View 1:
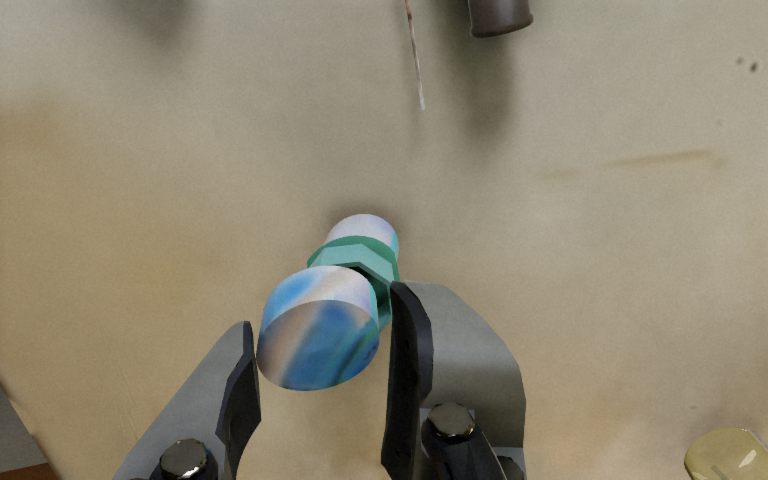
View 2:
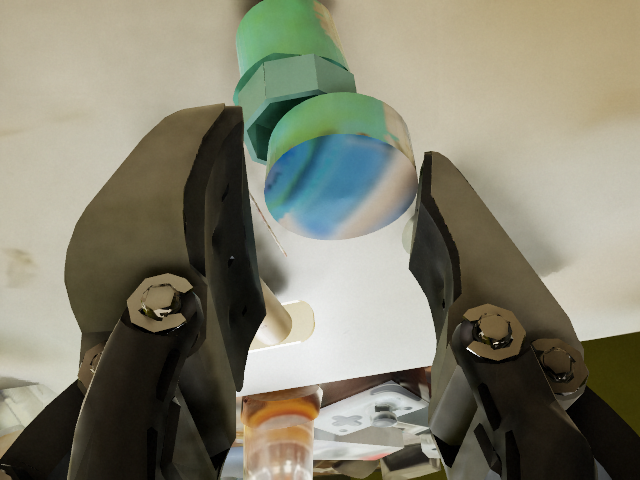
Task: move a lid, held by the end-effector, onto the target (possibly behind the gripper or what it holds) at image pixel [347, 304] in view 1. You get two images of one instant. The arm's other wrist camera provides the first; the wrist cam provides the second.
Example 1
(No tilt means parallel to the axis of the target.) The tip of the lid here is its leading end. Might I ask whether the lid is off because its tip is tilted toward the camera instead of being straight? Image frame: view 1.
Yes
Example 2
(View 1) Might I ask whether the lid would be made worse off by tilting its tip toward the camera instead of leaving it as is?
Yes
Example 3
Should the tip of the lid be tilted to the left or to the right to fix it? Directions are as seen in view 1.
The tip should be tilted to the right.
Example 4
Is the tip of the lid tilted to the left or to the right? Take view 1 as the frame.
The tip is tilted to the left.
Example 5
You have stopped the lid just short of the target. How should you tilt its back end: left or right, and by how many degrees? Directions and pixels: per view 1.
Left, 10°
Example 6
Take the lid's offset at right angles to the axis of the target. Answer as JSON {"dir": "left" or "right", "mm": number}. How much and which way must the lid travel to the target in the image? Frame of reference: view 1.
{"dir": "right", "mm": 7.2}
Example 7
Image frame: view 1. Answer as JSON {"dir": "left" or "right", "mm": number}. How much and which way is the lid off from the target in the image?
{"dir": "left", "mm": 7.2}
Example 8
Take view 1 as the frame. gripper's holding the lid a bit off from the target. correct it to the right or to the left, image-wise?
to the right
